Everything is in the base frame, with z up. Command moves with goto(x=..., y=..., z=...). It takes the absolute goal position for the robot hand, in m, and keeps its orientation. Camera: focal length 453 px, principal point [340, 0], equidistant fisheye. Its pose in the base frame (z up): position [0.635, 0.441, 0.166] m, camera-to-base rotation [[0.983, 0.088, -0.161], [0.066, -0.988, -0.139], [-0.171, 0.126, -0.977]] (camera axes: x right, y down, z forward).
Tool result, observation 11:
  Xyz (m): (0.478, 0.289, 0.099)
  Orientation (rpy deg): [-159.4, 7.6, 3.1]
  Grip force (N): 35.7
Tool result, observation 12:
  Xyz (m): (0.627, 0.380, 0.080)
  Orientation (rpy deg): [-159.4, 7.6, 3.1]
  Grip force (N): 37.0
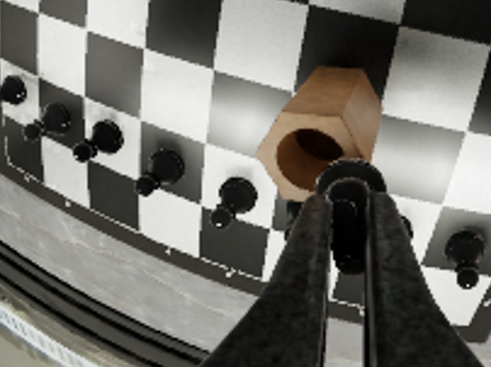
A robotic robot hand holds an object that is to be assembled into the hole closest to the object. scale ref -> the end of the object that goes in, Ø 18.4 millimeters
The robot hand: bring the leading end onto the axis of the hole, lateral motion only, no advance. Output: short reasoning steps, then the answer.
Now at (0.627, 0.380, 0.080)
Move by (-0.012, 0.005, 0.000)
x: 0.627 - 0.012 = 0.615
y: 0.380 + 0.005 = 0.385
z: 0.080 + 0.000 = 0.080
Answer: goto(x=0.615, y=0.385, z=0.080)
